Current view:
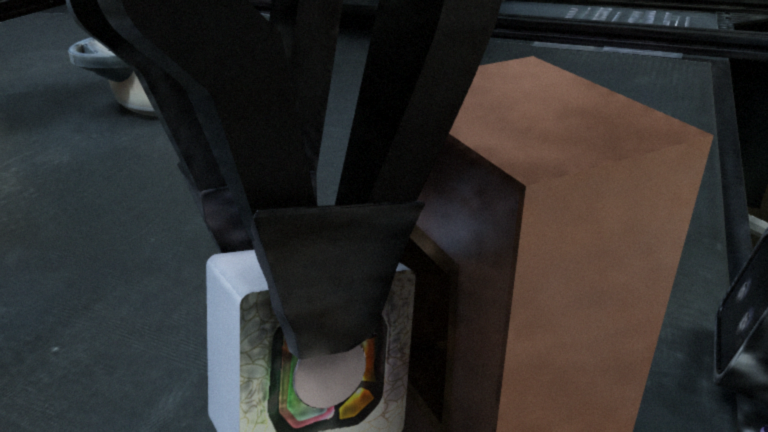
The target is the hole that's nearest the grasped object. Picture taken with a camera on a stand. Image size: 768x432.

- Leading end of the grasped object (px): (384, 332)
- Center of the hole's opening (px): (417, 323)
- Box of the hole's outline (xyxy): [391, 220, 451, 425]
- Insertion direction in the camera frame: [0.89, -0.24, 0.39]
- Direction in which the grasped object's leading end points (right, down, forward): [0.87, -0.09, 0.49]
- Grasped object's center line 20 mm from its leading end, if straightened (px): (301, 361)
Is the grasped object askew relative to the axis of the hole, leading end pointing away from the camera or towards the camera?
Away
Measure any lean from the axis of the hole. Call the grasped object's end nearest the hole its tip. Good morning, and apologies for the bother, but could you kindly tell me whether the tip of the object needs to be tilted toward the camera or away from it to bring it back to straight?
Toward
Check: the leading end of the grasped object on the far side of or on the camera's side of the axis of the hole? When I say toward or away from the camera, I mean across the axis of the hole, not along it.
Far side
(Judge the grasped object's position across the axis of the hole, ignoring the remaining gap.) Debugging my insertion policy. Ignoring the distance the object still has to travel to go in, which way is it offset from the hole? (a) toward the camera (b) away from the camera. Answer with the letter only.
b
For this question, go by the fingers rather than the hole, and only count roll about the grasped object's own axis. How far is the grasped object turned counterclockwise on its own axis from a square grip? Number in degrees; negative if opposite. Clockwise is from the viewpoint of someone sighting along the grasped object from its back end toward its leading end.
-3
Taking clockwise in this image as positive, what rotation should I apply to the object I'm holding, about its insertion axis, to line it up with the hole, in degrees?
+11°
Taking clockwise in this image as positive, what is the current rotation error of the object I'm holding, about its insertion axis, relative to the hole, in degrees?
-11°
